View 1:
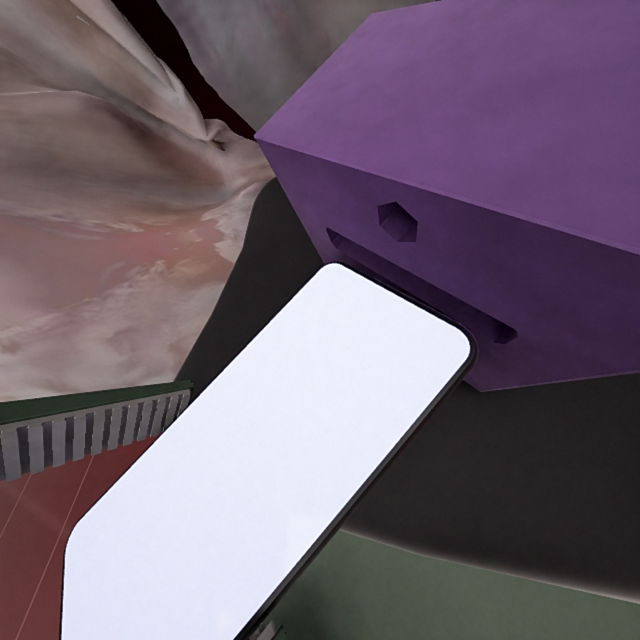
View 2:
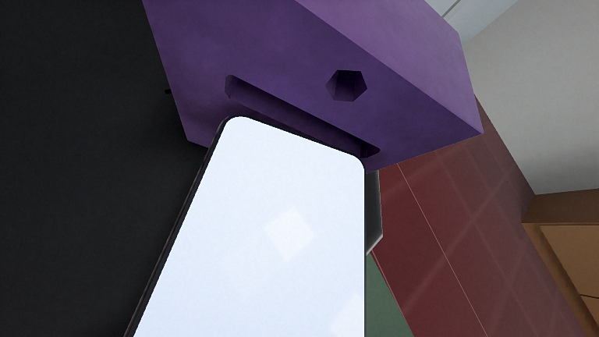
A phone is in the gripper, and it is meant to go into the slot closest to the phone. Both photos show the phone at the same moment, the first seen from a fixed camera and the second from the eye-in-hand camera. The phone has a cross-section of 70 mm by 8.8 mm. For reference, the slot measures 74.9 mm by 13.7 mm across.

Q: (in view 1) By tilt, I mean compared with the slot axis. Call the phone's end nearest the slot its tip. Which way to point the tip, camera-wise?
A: Toward the camera.

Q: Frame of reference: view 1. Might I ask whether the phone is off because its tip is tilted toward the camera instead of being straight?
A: No

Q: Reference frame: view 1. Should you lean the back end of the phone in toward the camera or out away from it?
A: away

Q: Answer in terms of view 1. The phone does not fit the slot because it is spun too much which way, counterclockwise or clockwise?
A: counterclockwise

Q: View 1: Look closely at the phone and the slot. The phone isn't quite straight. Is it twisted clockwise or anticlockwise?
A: anticlockwise

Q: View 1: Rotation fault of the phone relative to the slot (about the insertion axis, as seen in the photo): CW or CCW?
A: CCW

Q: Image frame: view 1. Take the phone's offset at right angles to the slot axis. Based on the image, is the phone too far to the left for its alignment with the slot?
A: No

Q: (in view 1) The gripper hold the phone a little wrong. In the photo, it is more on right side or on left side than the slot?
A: Right side

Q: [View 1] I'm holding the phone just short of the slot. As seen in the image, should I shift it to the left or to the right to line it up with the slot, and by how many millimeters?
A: To the left, 2.8 mm

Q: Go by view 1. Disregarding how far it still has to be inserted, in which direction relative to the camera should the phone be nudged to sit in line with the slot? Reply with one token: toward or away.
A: toward

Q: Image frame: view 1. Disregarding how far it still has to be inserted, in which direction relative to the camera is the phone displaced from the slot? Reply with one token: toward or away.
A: away

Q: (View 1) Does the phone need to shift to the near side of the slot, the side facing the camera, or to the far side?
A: near
